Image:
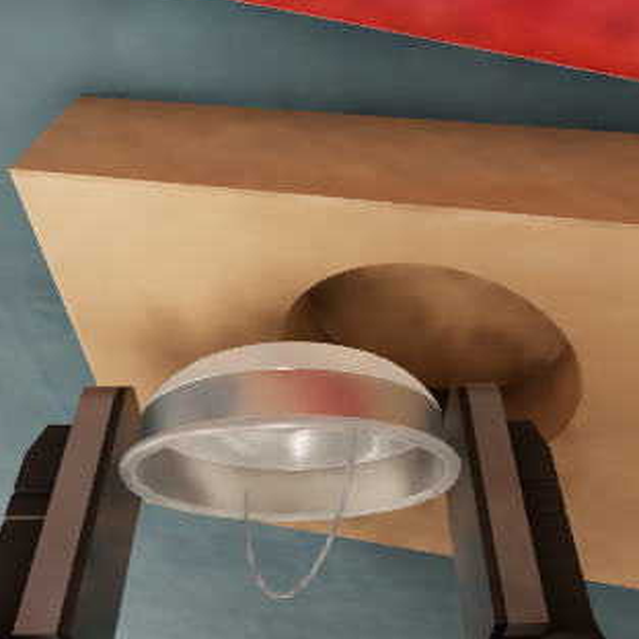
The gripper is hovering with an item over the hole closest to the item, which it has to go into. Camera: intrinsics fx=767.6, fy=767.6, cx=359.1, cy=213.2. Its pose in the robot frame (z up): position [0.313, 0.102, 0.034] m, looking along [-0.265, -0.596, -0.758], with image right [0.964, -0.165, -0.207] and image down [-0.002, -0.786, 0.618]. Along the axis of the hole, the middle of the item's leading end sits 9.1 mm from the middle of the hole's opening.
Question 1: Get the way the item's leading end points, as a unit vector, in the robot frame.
[-0.17, 0.32, -0.93]
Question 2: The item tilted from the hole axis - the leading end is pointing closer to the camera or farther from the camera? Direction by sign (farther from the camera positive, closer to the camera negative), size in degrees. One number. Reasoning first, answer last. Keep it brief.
If it were straight, the item would be seen about 54° from end-on
It's seen about 68° from end-on
Its rear end leans 68 - 54 = 14° farther from the camera, so its leading end points closer to the camera
Answer: -14
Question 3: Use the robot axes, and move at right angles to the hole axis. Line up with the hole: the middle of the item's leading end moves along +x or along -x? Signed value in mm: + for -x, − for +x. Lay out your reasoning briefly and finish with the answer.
Move right ≈ 20.5 mm, along [0.95, -0.32, 0.00]
Move farther from the camera ≈ 0.0 mm, along [-0.32, -0.95, 0.00]
x: 20.5 × 0.95 + 0.0 × -0.32 = 19.5 mm
Answer: -19.5
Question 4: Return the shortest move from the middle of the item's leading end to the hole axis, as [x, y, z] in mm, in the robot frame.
[19.4, -6.7, 0.0]
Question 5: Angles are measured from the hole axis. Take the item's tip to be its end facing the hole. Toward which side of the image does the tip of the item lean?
Left
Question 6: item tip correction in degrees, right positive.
16
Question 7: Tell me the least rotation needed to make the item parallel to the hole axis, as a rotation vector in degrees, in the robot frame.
[-19, -10, 0]
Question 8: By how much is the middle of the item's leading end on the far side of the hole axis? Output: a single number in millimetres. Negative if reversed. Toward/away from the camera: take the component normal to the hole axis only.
0.0
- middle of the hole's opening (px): (424, 376)
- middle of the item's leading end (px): (294, 386)
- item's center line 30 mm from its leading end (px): (290, 588)
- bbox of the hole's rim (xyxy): [278, 263, 581, 467]
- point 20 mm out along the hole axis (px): (405, 479)
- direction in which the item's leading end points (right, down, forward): [-0.03, -0.83, 0.56]
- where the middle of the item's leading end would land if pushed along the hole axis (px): (309, 345)
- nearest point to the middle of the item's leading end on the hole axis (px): (416, 420)
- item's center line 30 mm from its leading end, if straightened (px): (234, 563)
